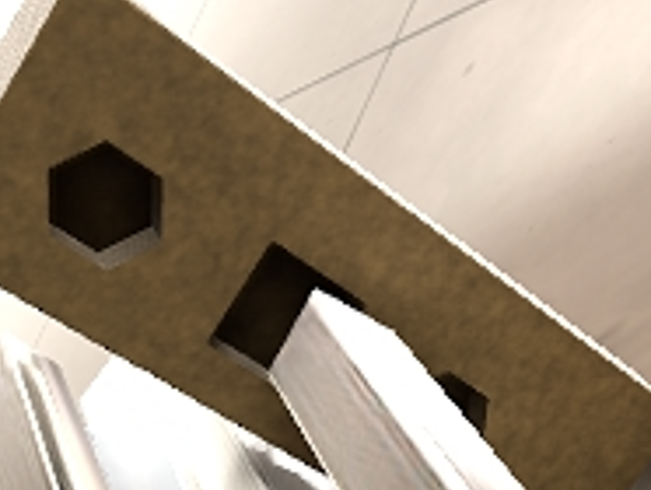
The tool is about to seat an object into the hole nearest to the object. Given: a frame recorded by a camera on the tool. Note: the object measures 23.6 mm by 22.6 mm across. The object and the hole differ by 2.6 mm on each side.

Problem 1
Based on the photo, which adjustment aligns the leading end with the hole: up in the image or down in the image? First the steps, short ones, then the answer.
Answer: Leading end at [332, 353], hole at [288, 323]
Gap along the axis ≈ 6.9 mm
Pushed straight in, it lands at [324, 344]
Its miss has a component of 25.6 px down in the image
Scale that way ≈ 4.08 px/mm
Offset = 25.6 / 4.08 = 6.3 mm
=> Up
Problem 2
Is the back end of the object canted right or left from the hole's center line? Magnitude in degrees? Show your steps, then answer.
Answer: Leading end at [332, 353]
50 mm back along its center line: [386, 430]
If it were straight, that would be at [391, 430]
The difference has a component of 5.7 px left
At about 4.54 px/mm, that's 5.7 / 4.54 = 1.3 mm
Its back end leans asin(1.3 / 50) = 1° that way, so its leading end points right
=> 1 deg left
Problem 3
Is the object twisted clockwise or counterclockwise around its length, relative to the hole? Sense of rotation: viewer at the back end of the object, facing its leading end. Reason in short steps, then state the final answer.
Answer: Across its leading end, its midline runs from [308, 396] to [356, 310]
Matched to the hole, that would run from [304, 394] to [359, 312]
So it's rolled about 5° counterclockwise
=> Counterclockwise
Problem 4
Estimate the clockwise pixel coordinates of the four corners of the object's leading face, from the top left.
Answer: [314, 287], [395, 333], [348, 416], [267, 375]
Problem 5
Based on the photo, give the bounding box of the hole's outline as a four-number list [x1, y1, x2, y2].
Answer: [205, 239, 368, 402]
